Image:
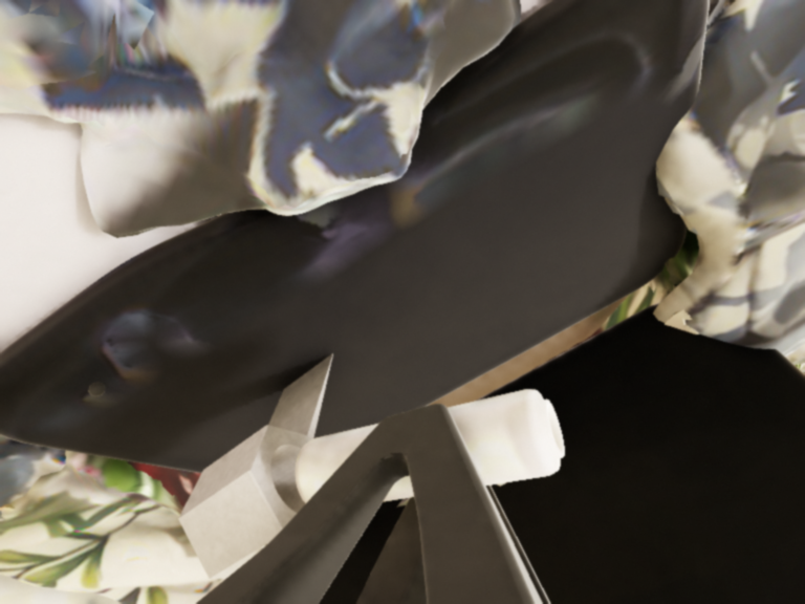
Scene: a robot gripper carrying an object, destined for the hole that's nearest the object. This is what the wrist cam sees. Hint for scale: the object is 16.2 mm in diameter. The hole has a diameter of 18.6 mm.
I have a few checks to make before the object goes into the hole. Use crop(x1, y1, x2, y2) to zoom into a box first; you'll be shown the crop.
crop(180, 200, 570, 590)
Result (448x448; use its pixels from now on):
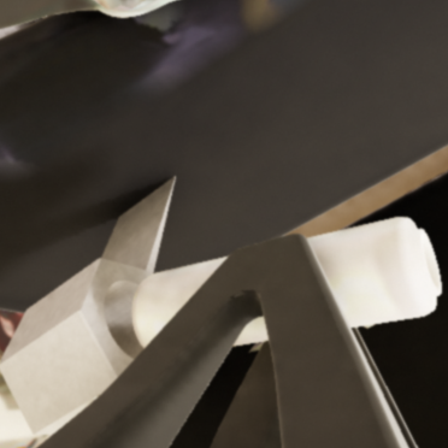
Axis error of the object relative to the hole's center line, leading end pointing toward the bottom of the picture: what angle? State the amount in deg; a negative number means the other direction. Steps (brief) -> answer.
Leading end at (150, 316)
50 mm back along its center line: (383, 270)
If it were straight, that would be at (349, 187)
The difference has a component of 86.7 px toward the bottom of the picture
At about 5.9 px/mm, that's 86.7 / 5.9 = 14.7 mm
Its back end leans asin(14.7 / 50) = 17° that way, so its leading end points toward the top of the picture
So: -17
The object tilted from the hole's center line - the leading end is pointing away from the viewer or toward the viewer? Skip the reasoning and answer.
away
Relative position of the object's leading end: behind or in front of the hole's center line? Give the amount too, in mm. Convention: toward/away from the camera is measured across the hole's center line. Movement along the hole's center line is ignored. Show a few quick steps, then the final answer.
Leading end at (150, 316), hole at (136, 319)
Gap along the axis ≈ 7.4 mm
Pushed straight in, it lands at (124, 332)
Its miss has a component of 16.4 px toward the viewer
Scale that way ≈ 3.08 px/mm
Offset = 16.4 / 3.08 = 5.3 mm
So: in front, 5.3 mm
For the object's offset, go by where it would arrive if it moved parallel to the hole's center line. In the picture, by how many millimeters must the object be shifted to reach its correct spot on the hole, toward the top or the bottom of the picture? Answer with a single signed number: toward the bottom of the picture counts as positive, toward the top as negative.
-0.9 mm
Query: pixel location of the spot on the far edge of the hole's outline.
(158, 305)
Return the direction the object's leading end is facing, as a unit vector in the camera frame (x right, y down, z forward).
[-0.87, 0.30, 0.39]
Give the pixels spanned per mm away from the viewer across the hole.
3.0
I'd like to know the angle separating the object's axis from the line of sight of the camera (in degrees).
52 degrees
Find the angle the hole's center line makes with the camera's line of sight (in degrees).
53 degrees
